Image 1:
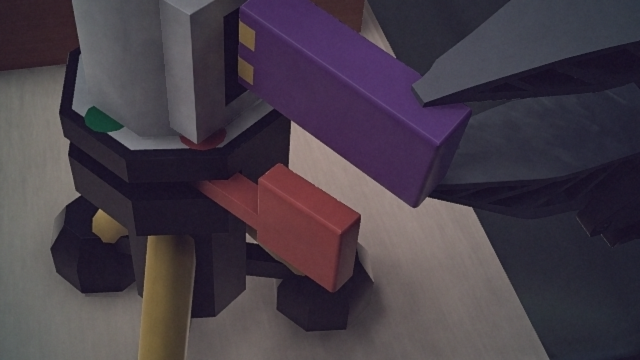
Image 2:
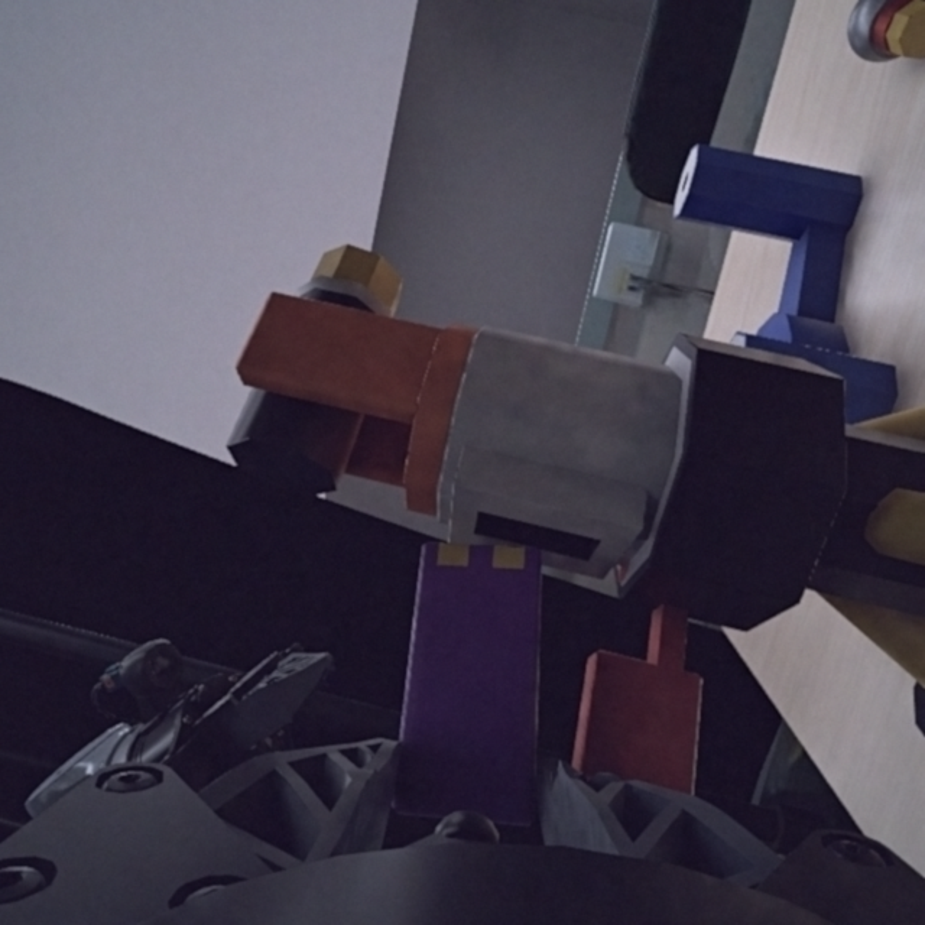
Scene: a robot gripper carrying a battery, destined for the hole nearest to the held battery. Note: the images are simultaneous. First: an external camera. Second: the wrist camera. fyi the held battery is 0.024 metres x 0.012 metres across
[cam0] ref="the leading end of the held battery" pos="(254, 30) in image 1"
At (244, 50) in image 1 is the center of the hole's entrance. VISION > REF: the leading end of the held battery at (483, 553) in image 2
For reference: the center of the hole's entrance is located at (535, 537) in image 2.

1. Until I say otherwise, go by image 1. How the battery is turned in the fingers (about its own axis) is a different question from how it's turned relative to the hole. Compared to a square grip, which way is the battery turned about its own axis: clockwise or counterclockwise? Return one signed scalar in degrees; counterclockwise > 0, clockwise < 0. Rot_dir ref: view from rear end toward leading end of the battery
8
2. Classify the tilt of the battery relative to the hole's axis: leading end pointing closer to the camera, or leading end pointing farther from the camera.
Closer
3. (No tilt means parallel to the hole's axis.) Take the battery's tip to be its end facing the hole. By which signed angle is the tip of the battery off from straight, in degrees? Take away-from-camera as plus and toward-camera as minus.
-7°
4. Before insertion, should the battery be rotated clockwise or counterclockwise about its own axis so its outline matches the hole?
Clockwise
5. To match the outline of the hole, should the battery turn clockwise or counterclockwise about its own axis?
Clockwise
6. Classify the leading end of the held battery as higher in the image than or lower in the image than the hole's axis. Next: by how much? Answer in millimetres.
4.8 mm higher
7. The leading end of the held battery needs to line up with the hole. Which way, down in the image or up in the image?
Down
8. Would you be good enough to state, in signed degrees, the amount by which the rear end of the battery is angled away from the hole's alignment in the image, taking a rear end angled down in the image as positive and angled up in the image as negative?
+5°
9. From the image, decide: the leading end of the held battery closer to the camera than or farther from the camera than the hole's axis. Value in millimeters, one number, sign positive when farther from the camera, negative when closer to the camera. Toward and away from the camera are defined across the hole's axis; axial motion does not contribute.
-8.6
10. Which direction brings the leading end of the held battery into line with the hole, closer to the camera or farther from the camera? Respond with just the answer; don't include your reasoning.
Farther
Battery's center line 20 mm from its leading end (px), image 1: (328, 82)
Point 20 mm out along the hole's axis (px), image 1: (314, 90)
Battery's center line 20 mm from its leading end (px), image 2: (476, 651)
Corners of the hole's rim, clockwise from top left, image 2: (476, 510), (603, 540), (588, 562), (473, 534)
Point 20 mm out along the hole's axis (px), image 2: (515, 631)
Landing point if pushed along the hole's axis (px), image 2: (489, 530)
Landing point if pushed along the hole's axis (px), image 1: (236, 20)
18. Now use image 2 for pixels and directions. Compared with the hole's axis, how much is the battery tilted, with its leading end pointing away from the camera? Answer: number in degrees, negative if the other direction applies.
1
